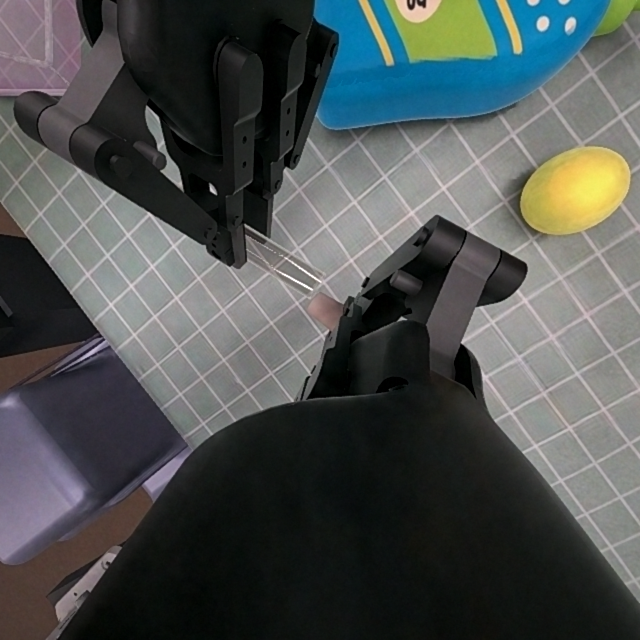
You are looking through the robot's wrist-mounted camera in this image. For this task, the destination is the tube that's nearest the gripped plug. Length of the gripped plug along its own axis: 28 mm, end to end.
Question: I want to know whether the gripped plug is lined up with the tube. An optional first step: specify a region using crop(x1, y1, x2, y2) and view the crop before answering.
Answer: crop(270, 240, 370, 340)
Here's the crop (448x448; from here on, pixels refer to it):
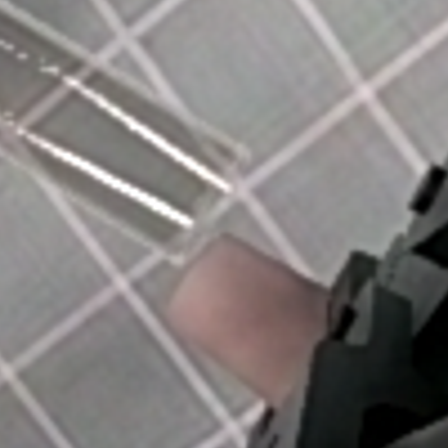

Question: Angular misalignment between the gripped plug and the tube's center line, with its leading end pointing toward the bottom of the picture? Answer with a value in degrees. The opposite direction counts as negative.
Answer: -2.1

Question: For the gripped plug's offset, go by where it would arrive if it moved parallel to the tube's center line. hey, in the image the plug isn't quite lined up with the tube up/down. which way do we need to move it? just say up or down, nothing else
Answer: up

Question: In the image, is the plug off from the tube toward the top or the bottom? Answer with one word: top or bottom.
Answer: bottom

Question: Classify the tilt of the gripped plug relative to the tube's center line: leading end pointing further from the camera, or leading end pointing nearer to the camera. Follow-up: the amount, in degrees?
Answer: Further, 2.6°

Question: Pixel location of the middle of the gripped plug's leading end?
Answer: (193, 275)

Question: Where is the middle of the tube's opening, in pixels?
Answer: (214, 208)

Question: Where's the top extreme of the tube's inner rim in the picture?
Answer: (246, 157)

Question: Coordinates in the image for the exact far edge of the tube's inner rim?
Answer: (219, 213)

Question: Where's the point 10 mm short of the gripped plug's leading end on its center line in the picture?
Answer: (252, 314)

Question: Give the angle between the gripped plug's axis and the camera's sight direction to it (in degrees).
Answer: 81.3°

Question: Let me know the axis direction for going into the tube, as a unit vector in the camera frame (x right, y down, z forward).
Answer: [-0.85, -0.53, 0.05]

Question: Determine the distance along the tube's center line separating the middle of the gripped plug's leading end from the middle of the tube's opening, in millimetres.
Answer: 2 mm

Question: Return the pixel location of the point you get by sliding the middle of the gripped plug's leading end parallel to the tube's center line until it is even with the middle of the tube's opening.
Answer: (179, 266)

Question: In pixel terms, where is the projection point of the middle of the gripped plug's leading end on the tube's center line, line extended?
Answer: (229, 217)
